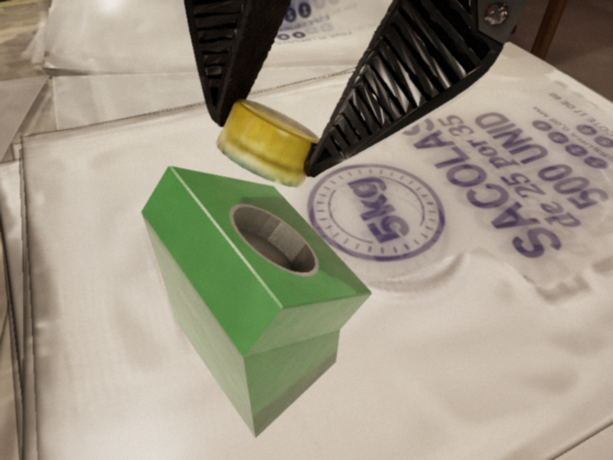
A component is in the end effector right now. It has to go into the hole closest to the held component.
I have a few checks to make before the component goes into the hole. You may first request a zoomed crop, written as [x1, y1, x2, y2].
[80, 40, 400, 360]
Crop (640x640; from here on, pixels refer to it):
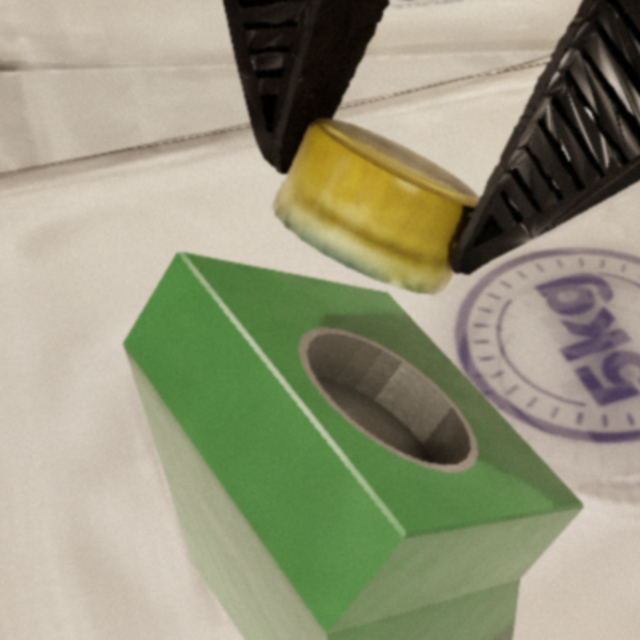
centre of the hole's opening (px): [391, 396]
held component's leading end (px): [361, 245]
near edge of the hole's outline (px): [371, 434]
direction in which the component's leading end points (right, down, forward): [-0.45, 0.83, 0.33]
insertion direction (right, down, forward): [-0.57, 0.75, 0.34]
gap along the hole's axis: 14.6 mm
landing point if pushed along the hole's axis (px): [310, 321]
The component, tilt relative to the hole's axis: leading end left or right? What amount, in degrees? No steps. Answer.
8° right
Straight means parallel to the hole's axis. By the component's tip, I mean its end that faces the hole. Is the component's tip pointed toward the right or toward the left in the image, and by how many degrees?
Toward the right, 8°
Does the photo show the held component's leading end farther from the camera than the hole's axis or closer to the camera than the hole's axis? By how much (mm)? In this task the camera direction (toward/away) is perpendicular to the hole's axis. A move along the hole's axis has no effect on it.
5.7 mm farther
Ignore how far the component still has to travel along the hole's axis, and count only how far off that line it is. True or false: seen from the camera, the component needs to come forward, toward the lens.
True
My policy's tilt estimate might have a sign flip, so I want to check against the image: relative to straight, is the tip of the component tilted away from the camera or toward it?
The tip is tilted toward the camera.
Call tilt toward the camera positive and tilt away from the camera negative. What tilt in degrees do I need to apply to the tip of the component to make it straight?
-2°
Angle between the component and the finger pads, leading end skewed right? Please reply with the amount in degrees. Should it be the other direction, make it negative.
-1
